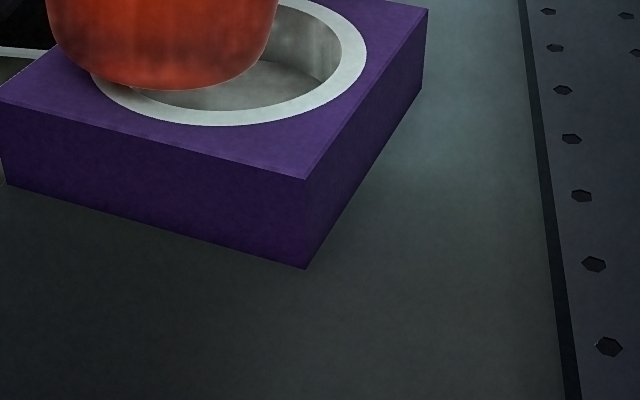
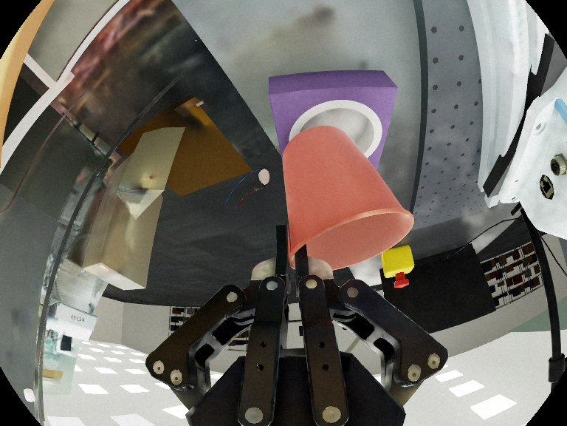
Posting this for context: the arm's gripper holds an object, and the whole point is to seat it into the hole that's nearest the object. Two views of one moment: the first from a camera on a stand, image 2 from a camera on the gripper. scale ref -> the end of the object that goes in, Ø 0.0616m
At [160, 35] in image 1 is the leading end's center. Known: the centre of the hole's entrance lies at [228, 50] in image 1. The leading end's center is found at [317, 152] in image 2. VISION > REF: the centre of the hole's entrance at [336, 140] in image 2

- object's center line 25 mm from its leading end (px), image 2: [326, 175]
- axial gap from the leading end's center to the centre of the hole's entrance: 5 mm
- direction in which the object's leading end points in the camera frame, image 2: [-0.19, -0.83, 0.52]
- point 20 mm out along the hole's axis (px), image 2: [342, 158]

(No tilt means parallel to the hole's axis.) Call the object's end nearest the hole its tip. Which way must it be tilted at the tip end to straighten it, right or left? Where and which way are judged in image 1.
right
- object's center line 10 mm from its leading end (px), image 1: [162, 2]
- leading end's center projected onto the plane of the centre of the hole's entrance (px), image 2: [316, 148]
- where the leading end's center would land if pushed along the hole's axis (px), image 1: [162, 50]

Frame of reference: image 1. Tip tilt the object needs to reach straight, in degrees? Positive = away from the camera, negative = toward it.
-3°

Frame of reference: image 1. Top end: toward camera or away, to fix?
away
